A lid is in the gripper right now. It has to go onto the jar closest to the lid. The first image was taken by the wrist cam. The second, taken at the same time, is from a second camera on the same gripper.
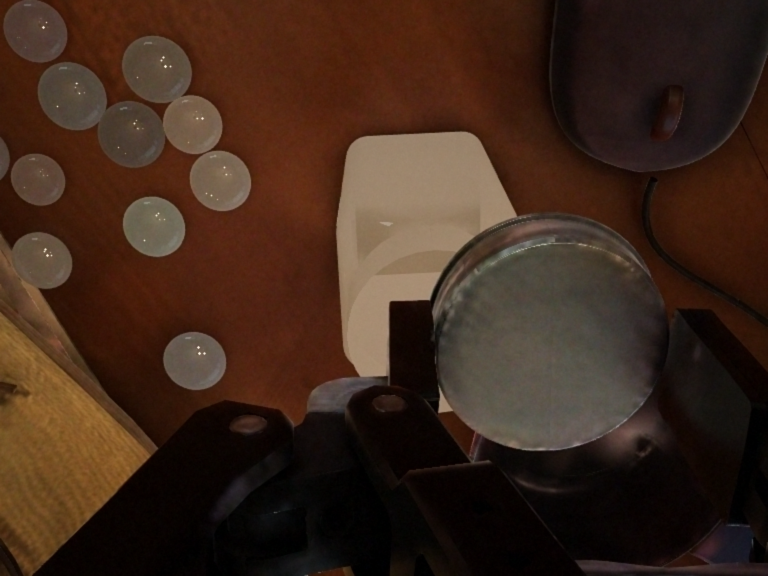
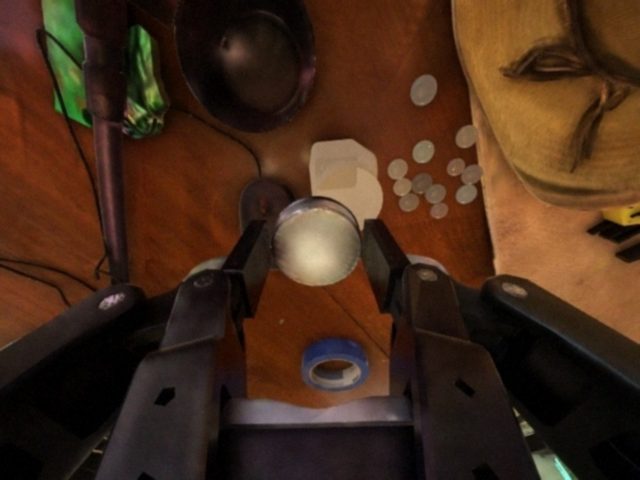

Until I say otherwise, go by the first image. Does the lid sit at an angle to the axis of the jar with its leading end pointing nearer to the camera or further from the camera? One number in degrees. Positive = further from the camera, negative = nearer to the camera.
-1

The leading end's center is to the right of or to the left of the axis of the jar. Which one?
right

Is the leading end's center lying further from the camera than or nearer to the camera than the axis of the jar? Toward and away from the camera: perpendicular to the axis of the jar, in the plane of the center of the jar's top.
nearer

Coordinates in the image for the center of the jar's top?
(435, 334)

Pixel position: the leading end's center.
(540, 323)

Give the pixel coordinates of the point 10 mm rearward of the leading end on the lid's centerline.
(550, 347)

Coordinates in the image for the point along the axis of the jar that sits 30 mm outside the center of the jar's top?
(447, 406)

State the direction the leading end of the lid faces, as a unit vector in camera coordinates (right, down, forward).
[-0.02, -0.40, 0.92]

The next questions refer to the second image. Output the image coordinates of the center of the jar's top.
(348, 203)

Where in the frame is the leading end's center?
(316, 238)

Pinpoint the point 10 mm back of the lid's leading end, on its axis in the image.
(316, 248)

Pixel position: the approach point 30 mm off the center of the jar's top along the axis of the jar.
(357, 226)

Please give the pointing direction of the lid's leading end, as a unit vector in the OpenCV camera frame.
[-0.01, -0.48, 0.88]

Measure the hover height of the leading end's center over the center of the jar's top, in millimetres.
19

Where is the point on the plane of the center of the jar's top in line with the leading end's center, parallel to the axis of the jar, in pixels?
(316, 222)

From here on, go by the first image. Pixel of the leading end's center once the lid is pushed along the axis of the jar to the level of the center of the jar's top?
(524, 285)
